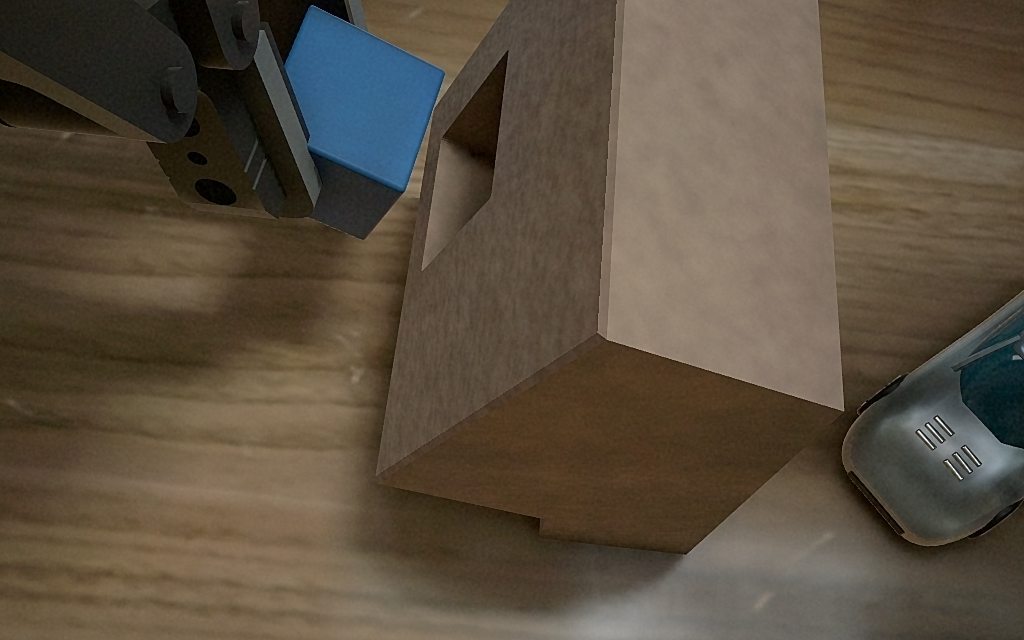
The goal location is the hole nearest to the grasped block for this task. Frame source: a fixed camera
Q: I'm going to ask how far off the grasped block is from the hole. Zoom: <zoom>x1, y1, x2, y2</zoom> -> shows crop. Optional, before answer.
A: <zoom>220, 0, 600, 380</zoom>
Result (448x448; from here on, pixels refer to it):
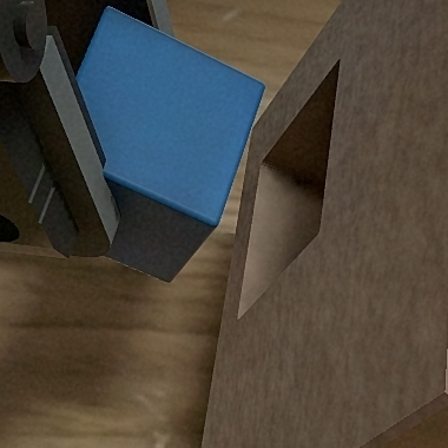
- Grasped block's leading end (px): (217, 188)
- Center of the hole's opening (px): (286, 193)
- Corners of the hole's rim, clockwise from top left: (340, 56), (319, 232), (236, 321), (261, 162)
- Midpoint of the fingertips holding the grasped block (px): (70, 120)
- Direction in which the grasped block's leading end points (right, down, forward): [0.88, 0.37, 0.30]
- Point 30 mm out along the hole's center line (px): (85, 121)
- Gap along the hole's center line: 7.4 mm
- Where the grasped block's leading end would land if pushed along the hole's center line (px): (261, 203)
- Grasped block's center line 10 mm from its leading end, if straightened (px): (154, 166)

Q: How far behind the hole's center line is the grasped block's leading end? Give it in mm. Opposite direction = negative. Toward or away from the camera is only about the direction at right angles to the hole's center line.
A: 12.1

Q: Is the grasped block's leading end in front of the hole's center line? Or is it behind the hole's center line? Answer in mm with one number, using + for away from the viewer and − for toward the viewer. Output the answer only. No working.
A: 12.1

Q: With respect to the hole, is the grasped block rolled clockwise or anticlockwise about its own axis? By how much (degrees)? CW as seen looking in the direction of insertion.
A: Clockwise, 6°

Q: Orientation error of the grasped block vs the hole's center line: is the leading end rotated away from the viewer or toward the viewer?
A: Toward

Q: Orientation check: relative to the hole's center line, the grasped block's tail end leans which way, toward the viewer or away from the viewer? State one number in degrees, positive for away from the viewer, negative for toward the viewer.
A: 5

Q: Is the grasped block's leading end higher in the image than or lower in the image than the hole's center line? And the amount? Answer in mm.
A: Lower, 2.7 mm

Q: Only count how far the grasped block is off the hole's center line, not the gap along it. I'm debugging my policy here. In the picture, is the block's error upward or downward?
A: Downward

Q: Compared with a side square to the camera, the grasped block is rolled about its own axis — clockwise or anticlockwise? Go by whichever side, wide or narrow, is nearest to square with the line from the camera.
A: Anticlockwise

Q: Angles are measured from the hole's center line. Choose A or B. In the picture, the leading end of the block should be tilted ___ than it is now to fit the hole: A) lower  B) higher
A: B

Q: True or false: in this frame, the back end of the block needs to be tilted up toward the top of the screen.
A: False
